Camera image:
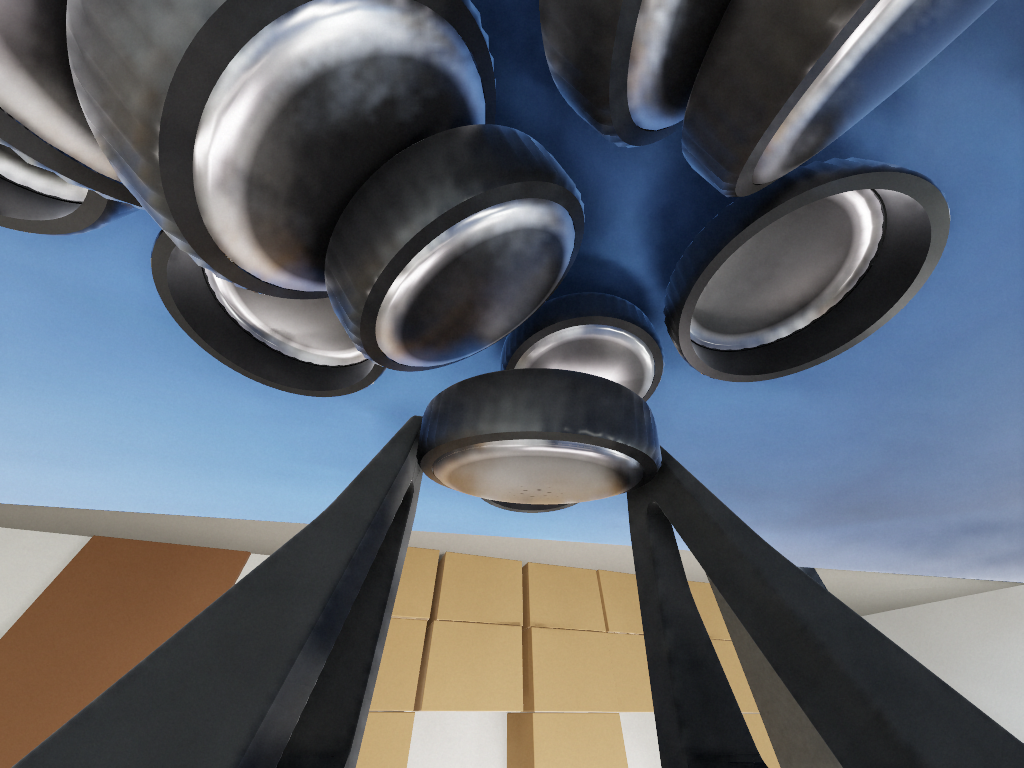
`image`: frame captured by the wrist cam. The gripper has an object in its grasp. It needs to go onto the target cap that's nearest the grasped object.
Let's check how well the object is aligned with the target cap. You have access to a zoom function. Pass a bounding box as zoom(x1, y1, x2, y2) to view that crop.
zoom(320, 190, 690, 560)
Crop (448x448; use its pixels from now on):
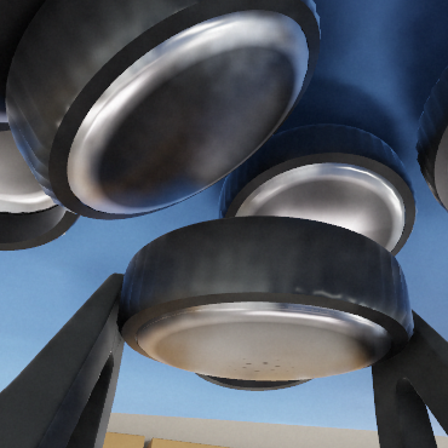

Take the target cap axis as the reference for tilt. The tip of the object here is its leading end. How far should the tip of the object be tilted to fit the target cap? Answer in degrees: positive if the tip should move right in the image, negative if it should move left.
-5°

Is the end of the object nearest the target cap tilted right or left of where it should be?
right

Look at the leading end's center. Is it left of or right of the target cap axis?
left

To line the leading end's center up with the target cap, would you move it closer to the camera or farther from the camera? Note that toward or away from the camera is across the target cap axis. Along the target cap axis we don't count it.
farther

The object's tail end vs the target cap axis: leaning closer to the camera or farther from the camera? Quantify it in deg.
farther, 13°

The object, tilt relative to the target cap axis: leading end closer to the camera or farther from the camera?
closer

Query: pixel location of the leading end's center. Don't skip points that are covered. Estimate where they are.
(261, 289)

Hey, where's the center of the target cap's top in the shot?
(318, 243)

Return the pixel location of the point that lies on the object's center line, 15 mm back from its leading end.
(261, 360)

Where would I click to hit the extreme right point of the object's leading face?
(401, 283)

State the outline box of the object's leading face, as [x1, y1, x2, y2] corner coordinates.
[126, 213, 403, 331]

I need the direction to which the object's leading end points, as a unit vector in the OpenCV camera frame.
[0.04, -0.85, 0.53]

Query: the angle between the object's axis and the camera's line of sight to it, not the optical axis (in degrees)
66°

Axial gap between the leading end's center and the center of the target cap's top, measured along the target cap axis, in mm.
25.1 mm

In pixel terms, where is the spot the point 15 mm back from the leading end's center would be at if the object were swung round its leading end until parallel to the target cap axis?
(265, 352)

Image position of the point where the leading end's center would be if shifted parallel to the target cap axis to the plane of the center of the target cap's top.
(256, 213)
